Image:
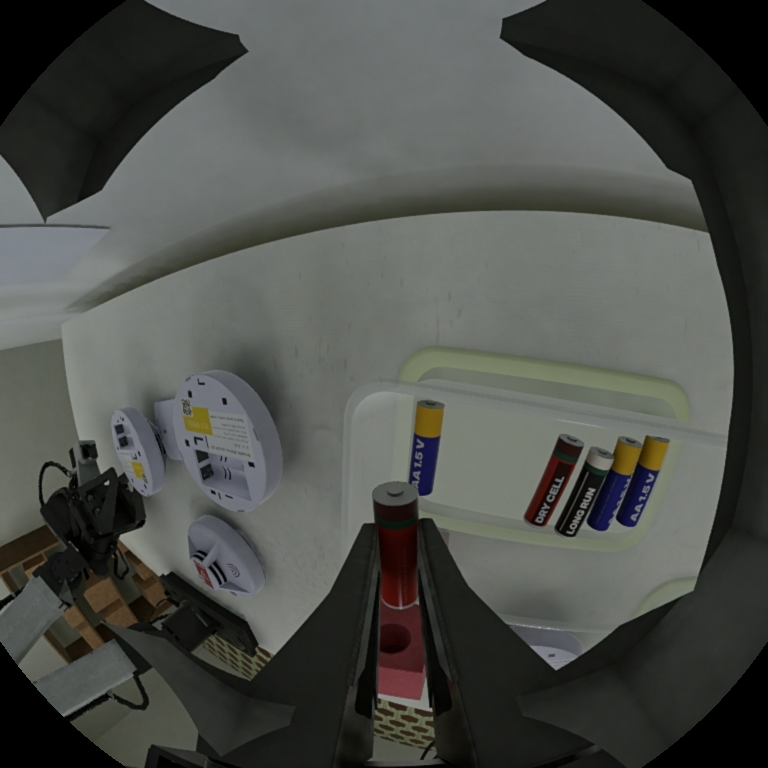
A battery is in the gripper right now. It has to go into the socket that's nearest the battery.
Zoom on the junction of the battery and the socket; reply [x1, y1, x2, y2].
[270, 510, 480, 720]
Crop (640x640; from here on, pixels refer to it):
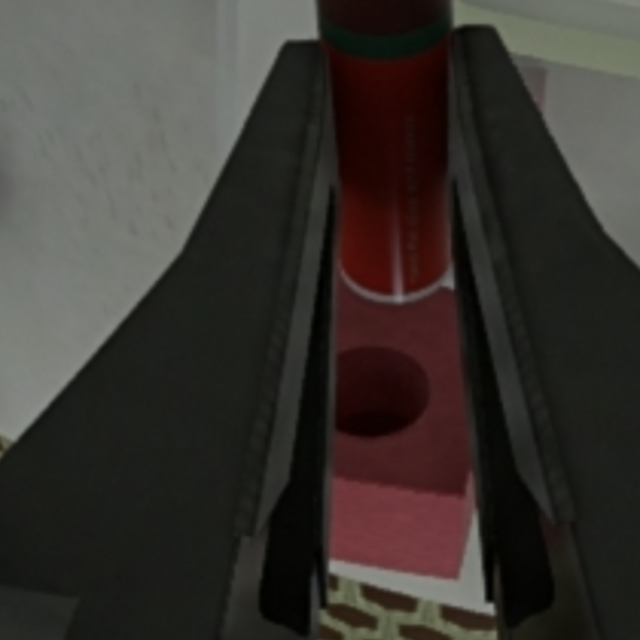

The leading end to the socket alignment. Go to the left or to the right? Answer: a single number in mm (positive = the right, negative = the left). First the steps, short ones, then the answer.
Leading end at [396, 261], socket at [370, 390]
Gap along the axis ≈ 26.9 mm
Pushed straight in, it lands at [400, 374]
Its miss has a component of 30.6 px to the right
Scale that way ≈ 7.18 px/mm
Offset = 30.6 / 7.18 = 4.3 mm
Final answer: -4.3

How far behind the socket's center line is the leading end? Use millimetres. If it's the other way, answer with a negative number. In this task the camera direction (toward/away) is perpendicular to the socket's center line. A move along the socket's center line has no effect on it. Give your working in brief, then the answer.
Leading end at [396, 261], socket at [370, 390]
Gap along the axis ≈ 26.9 mm
Pushed straight in, it lands at [400, 374]
Its miss has a component of 14.5 px away from the viewer
Scale that way ≈ 5.38 px/mm
Offset = 14.5 / 5.38 = 2.7 mm
Final answer: 2.7
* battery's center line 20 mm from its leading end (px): [391, 155]
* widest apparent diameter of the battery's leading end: 112 px
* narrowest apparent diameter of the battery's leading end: 80 px
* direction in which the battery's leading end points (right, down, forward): [0.05, 0.97, 0.22]
